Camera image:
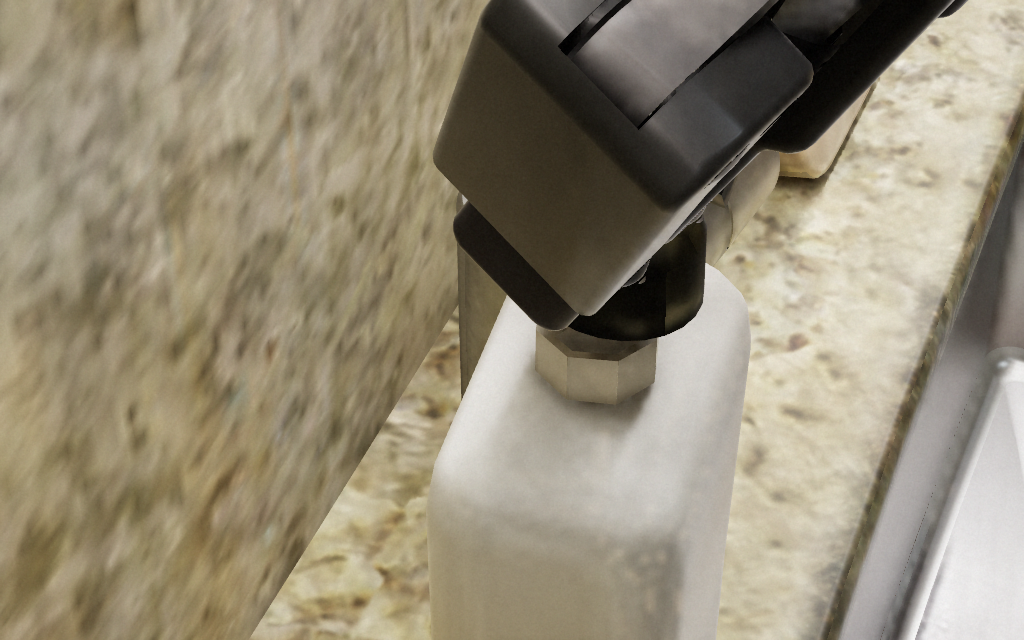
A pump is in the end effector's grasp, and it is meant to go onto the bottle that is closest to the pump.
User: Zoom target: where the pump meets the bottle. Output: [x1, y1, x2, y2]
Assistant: [490, 200, 750, 460]
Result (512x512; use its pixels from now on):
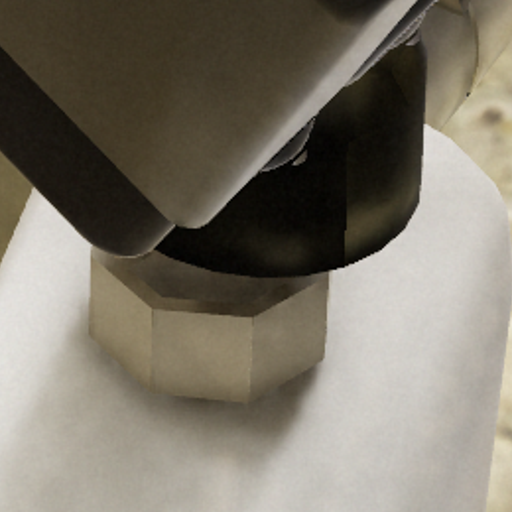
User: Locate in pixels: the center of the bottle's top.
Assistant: [214, 231]
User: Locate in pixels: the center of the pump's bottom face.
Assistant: [252, 175]
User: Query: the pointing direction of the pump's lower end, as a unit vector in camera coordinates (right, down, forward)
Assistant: [0.02, 0.75, 0.66]
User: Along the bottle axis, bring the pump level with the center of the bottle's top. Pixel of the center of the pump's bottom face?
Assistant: [249, 243]
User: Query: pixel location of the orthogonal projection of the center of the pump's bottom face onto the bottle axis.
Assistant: [216, 163]
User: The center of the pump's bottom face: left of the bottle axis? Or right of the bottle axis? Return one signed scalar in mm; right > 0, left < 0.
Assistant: 2.8
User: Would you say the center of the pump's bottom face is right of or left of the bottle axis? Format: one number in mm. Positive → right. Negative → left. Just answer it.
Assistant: 2.8
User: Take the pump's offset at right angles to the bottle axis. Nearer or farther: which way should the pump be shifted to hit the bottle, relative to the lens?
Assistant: Farther
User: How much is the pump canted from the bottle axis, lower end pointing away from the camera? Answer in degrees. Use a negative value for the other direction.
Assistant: -1
